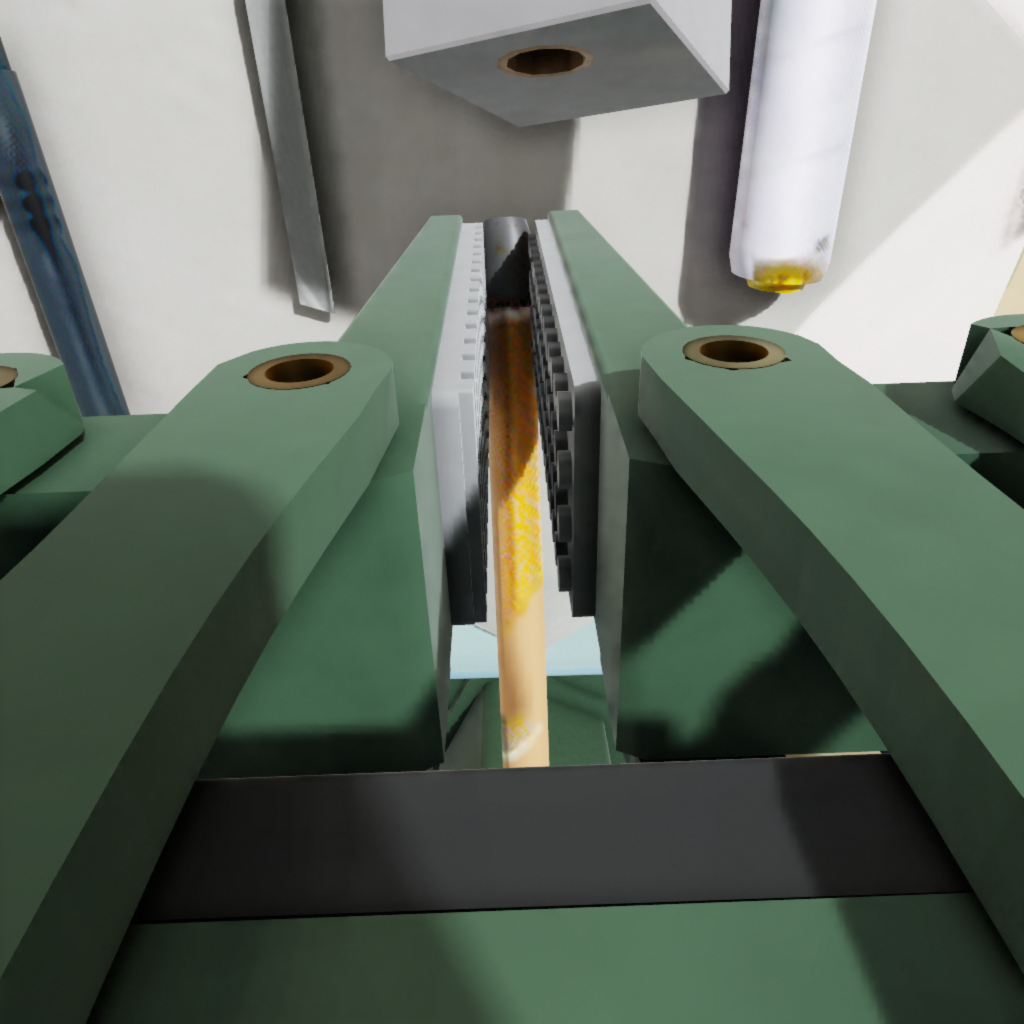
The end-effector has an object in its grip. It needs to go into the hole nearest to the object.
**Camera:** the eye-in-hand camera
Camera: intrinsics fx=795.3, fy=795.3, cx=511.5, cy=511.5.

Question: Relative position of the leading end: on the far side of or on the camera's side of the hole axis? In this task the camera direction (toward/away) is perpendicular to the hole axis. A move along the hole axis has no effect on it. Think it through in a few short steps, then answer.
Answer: Leading end at [504, 220], hole at [545, 62]
Gap along the axis ≈ 20.9 mm
Pushed straight in, it lands at [501, 69]
Its miss has a component of 5.4 px away from the camera
Scale that way ≈ 2.36 px/mm
Offset = 5.4 / 2.36 = 2.3 mm
Answer: Far side

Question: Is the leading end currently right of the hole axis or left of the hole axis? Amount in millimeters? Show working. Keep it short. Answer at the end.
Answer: Leading end at [504, 220], hole at [545, 62]
Gap along the axis ≈ 20.9 mm
Pushed straight in, it lands at [501, 69]
Its miss has a component of 44.9 px left
Scale that way ≈ 6.92 px/mm
Offset = 44.9 / 6.92 = 6.5 mm
Answer: Left, 6.5 mm

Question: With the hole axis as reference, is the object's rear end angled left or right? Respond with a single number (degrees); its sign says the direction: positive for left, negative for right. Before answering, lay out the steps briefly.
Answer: Leading end at [504, 220]
50 mm back along its center line: [517, 541]
If it were straight, that would be at [513, 540]
The difference has a component of 4.2 px right
At about 6.1 px/mm, that's 4.2 / 6.1 = 0.7 mm
Its rear end leans asin(0.7 / 50) = 1° that way, so its leading end points left
Answer: -1

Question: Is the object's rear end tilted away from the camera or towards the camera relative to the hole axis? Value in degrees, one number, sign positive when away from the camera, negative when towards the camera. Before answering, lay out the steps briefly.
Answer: Leading end at [504, 220]
50 mm back along its center line: [517, 541]
If it were straight, that would be at [513, 540]
The difference has a component of 1.4 px towards the camera
At about 1.49 px/mm, that's 1.4 / 1.49 = 0.9 mm
Its rear end leans asin(0.9 / 50) = 1° that way, so its leading end points away from the camera
Answer: -1

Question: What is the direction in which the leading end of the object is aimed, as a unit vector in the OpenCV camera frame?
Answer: [-0.04, -0.98, -0.19]
